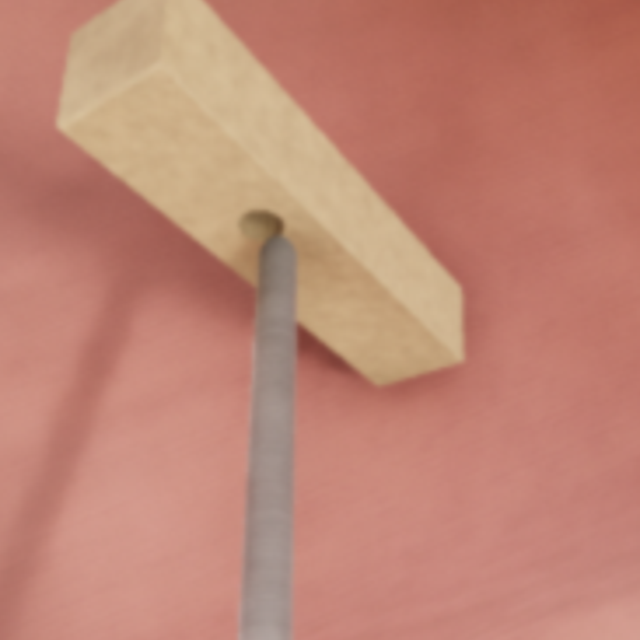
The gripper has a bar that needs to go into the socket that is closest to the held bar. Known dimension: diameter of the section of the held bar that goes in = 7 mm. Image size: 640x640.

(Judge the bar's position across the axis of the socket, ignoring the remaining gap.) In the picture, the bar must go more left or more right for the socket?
More left

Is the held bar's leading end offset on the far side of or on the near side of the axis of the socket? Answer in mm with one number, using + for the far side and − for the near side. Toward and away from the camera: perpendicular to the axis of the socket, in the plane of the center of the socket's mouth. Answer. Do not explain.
1.4

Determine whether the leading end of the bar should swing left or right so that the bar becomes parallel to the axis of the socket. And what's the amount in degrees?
1° right

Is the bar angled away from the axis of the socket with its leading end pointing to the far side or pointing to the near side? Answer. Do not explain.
Far side

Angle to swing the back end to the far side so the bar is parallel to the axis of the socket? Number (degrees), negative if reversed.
17

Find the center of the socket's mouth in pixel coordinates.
(261, 226)

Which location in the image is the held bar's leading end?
(278, 246)

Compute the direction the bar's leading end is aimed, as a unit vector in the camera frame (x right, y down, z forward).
[0.01, -0.81, 0.59]

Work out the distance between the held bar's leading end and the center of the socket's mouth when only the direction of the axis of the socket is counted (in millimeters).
3.0

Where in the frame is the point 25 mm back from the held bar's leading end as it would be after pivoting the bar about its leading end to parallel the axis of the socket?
(271, 368)

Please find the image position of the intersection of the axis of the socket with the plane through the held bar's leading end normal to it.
(260, 239)

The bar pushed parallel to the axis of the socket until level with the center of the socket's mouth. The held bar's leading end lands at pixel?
(278, 232)
